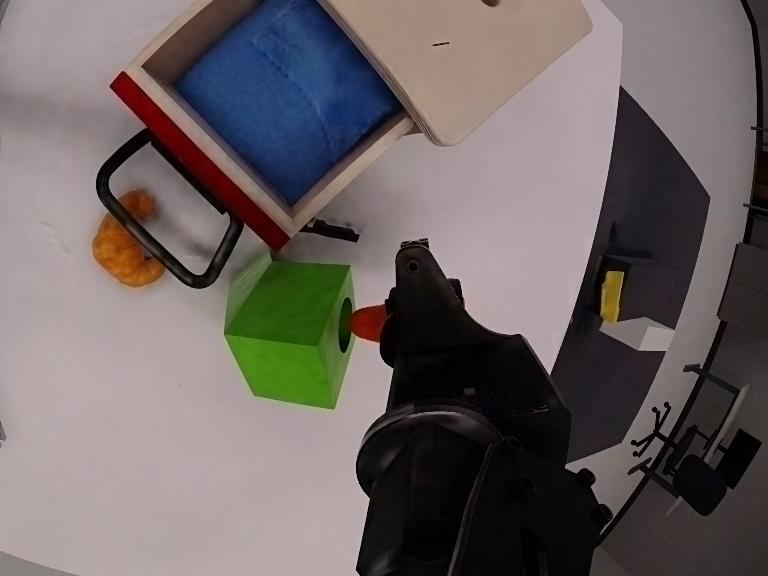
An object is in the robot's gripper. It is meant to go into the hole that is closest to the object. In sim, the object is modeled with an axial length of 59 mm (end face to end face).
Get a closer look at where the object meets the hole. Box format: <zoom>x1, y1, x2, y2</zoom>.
<zoom>290, 250, 420, 380</zoom>
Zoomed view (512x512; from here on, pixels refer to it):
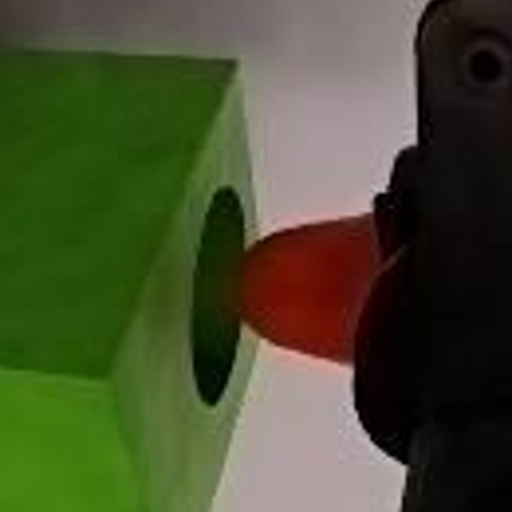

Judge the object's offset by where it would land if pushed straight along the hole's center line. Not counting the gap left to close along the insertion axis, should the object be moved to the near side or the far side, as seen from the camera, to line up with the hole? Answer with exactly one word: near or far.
far

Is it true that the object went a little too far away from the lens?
No

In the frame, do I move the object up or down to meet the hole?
down

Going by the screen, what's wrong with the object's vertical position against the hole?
It's high

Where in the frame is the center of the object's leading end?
[230, 283]

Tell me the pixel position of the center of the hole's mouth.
[219, 296]

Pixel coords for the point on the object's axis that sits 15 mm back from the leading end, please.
[342, 291]

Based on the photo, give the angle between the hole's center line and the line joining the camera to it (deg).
75.8°

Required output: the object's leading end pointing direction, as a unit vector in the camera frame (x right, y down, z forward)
[-0.99, -0.06, 0.12]

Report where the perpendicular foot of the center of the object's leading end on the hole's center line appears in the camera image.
[249, 299]

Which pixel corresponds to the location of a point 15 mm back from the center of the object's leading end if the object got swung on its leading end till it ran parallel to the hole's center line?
[342, 293]

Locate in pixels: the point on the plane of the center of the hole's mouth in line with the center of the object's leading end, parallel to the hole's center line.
[198, 280]
